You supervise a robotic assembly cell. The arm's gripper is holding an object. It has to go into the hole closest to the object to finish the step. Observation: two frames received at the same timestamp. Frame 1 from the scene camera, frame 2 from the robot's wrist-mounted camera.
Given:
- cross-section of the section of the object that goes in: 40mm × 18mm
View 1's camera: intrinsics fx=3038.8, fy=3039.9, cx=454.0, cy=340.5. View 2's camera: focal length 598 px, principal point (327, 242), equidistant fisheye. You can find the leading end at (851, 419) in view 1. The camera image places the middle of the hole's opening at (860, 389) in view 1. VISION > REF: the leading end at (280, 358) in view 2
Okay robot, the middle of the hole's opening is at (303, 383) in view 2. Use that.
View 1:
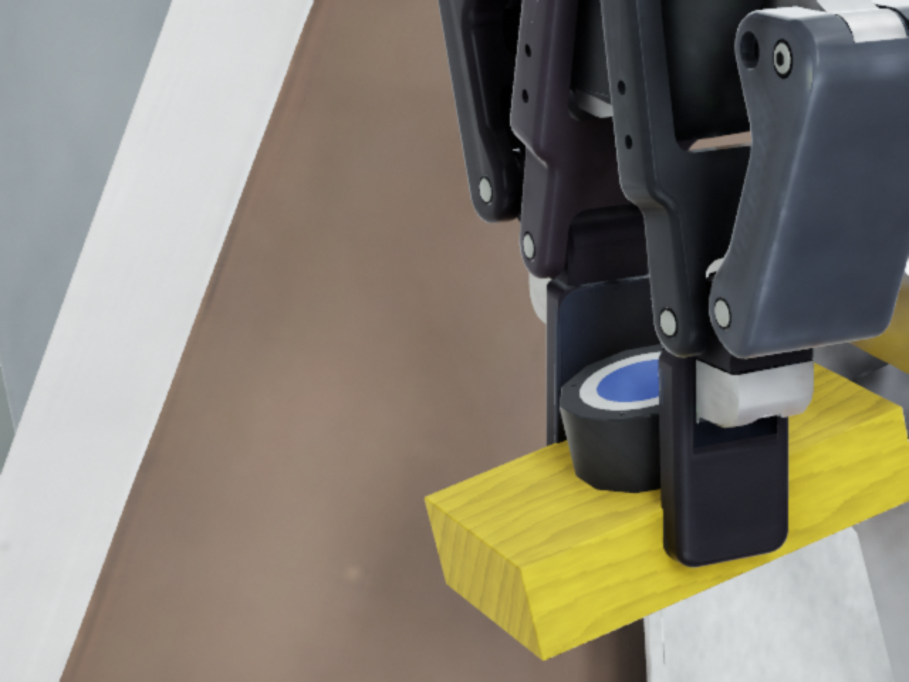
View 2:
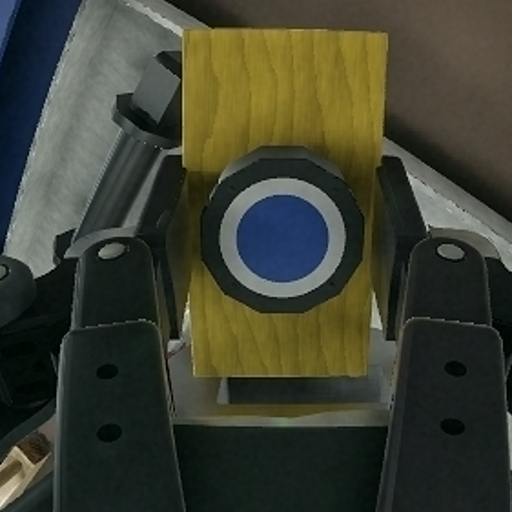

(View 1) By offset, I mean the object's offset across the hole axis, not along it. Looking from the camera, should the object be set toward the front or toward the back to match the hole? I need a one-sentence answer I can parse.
It should be set toward the back.
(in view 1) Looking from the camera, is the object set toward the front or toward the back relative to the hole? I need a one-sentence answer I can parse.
It is set toward the front.
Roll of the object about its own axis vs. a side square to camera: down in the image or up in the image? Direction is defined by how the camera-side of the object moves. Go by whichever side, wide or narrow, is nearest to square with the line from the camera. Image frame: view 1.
down
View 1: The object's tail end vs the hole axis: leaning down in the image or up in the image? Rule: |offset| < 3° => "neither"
neither
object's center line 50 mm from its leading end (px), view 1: (611, 522)
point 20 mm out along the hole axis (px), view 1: (768, 431)
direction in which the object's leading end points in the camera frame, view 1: [0.88, -0.35, 0.31]
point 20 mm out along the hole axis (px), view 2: (303, 308)
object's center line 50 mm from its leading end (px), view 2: (281, 152)
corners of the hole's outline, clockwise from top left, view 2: (224, 364), (382, 363), (392, 402), (216, 403)
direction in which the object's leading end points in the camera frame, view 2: [-0.03, 0.95, 0.32]
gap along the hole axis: 6 mm
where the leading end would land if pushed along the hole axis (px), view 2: (280, 379)
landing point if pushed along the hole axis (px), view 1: (879, 407)
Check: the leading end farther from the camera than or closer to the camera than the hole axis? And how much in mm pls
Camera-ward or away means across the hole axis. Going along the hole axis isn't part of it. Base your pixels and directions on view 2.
farther, 2 mm
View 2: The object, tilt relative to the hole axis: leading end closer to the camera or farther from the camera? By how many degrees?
farther, 1°
